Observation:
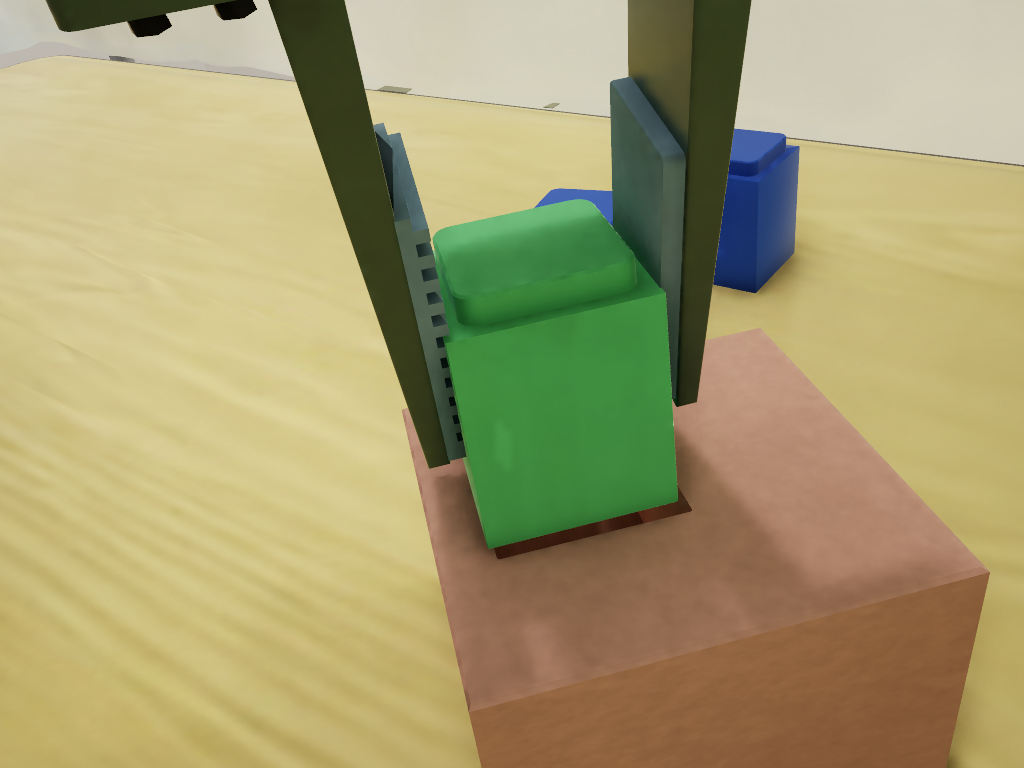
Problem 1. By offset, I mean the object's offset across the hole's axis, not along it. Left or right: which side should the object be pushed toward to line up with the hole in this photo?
right
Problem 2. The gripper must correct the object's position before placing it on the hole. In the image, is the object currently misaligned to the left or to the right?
To the left
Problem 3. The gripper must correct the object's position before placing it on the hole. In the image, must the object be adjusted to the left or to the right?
To the right
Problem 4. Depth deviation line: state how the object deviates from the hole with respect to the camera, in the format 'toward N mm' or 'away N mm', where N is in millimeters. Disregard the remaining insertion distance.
away 0.9 mm
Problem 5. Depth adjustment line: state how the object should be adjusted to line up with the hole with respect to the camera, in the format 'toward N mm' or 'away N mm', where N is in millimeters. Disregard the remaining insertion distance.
toward 0.9 mm
